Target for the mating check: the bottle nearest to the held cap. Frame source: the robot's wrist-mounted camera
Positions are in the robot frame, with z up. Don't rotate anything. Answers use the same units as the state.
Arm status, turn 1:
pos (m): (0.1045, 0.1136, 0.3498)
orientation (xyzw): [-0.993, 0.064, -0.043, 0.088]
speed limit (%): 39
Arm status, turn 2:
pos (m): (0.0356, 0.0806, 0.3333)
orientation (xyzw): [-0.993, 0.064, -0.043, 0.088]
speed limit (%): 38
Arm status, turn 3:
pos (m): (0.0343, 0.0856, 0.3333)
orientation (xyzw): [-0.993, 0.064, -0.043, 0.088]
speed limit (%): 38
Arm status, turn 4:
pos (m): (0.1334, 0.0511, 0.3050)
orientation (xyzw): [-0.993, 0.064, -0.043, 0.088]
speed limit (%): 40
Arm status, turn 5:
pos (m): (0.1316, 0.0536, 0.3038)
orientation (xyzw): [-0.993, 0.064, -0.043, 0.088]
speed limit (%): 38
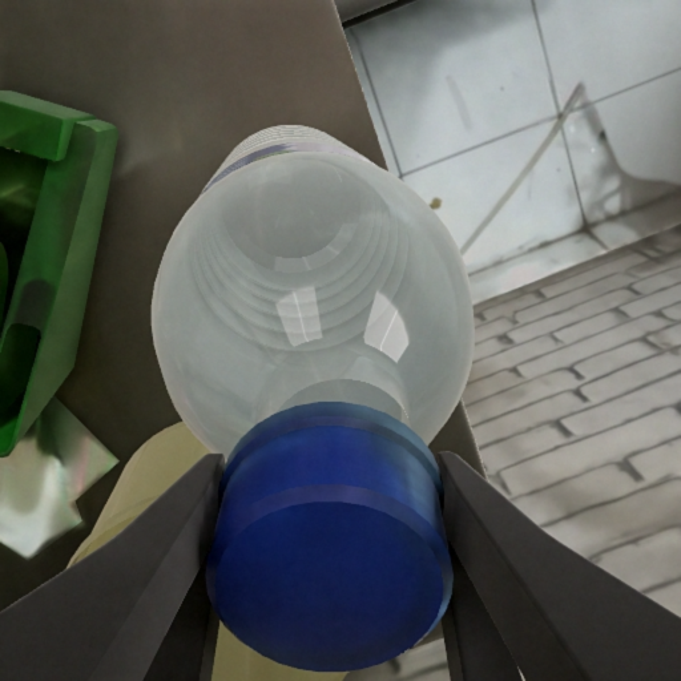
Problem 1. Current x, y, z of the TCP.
(0.1316, 0.0536, 0.3038)
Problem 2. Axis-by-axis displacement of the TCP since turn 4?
(-0.0018, 0.0025, -0.0012)
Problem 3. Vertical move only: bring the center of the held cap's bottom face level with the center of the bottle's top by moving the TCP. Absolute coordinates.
(0.1316, 0.0536, 0.2927)
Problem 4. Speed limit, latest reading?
38%
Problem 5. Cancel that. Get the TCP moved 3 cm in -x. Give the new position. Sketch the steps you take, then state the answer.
Now at (0.1316, 0.0536, 0.3038)
Move by (-0.0300, 0.0000, 0.0000)
x: 0.1316 - 0.0300 = 0.1016
y: 0.0536 + 0.0000 = 0.0536
z: 0.3038 + 0.0000 = 0.3038
So: (0.1016, 0.0536, 0.3038)
